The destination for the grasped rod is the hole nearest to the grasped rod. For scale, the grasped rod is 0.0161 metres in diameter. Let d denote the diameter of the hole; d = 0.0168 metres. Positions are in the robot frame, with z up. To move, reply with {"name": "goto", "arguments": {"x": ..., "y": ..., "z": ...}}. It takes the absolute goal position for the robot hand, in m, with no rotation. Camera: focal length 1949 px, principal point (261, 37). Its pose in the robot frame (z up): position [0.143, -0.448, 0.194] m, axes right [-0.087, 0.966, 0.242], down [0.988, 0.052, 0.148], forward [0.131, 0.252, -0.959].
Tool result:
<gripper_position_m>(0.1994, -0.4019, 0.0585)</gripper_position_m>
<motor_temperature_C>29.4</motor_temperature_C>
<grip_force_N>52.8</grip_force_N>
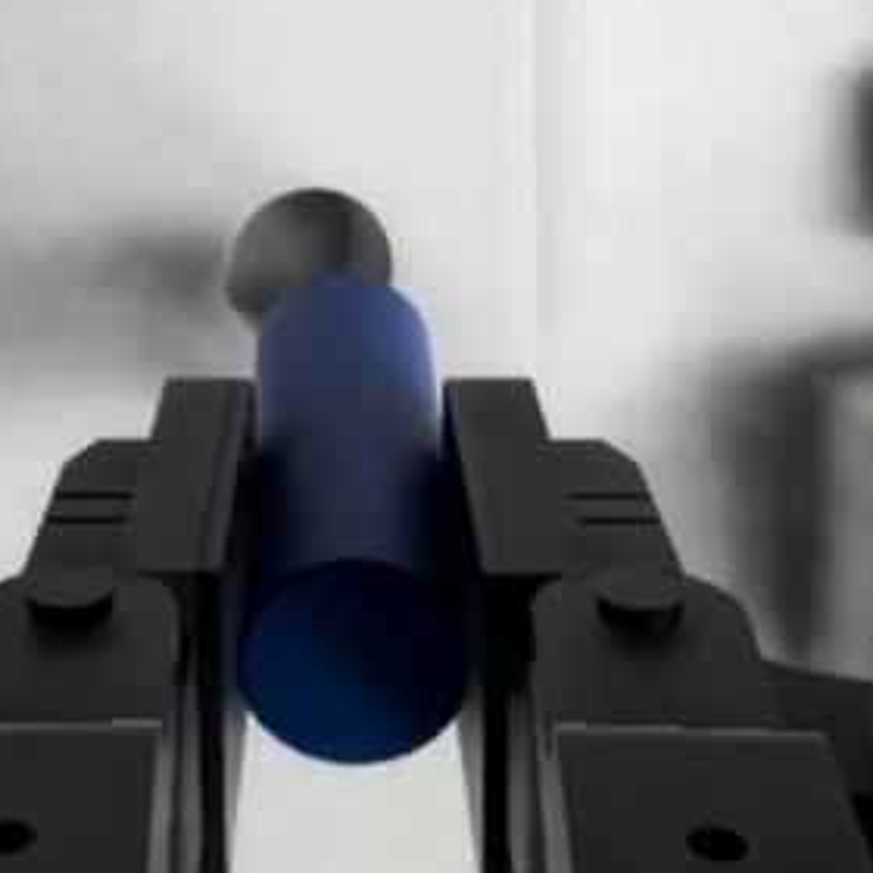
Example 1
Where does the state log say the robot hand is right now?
(0.1994, -0.4019, 0.0585)
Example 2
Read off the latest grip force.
52.8 N
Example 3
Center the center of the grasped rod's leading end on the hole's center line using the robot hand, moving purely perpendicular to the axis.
{"name": "goto", "arguments": {"x": 0.1951, "y": -0.4023, "z": 0.0585}}
